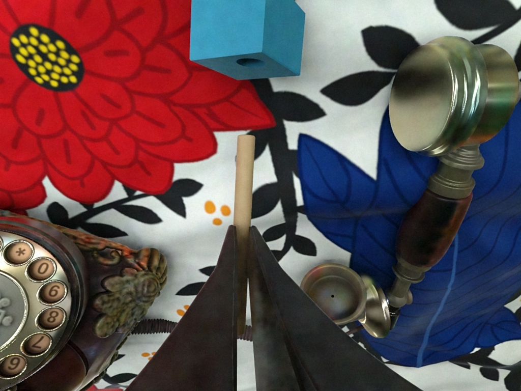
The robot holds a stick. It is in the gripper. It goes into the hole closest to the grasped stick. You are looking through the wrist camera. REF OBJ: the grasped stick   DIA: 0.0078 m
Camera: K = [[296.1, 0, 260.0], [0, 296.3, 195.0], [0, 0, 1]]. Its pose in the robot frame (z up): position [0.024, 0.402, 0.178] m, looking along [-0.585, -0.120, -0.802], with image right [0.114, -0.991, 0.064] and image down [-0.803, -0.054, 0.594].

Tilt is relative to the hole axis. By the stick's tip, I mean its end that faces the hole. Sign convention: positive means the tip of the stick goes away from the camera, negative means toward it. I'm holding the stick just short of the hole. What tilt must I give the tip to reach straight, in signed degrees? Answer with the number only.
-4
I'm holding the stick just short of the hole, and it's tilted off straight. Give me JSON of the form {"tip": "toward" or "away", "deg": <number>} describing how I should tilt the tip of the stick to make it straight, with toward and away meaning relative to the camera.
{"tip": "toward", "deg": 4}
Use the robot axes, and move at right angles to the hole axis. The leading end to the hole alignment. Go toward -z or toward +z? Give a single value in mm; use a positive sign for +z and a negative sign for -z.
4
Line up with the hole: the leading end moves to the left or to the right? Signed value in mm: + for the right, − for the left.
0
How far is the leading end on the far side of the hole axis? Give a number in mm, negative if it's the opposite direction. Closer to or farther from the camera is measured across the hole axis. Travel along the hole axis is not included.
4
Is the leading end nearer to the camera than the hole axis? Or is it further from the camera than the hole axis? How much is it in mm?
Further, 4 mm
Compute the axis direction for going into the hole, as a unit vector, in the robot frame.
[0.89, 0.00, -0.46]
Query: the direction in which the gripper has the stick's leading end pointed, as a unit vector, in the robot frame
[0.85, 0.01, -0.53]
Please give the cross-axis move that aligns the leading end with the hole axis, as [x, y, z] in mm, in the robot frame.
[2.0, 0.1, 3.9]
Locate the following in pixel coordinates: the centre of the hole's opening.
[251, 63]
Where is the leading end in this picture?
[246, 135]
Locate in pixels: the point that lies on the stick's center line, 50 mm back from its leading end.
[240, 248]
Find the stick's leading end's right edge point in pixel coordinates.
[255, 136]
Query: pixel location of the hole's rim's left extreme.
[236, 61]
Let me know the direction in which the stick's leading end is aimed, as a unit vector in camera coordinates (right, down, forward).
[0.05, -1.00, -0.08]
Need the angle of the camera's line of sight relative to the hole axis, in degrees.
75 deg
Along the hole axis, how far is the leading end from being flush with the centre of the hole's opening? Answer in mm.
29 mm
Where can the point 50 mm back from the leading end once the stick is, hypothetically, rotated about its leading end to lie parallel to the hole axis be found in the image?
[239, 246]
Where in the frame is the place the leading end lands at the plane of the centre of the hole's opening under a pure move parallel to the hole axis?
[250, 66]
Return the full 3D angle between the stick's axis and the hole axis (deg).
4 deg
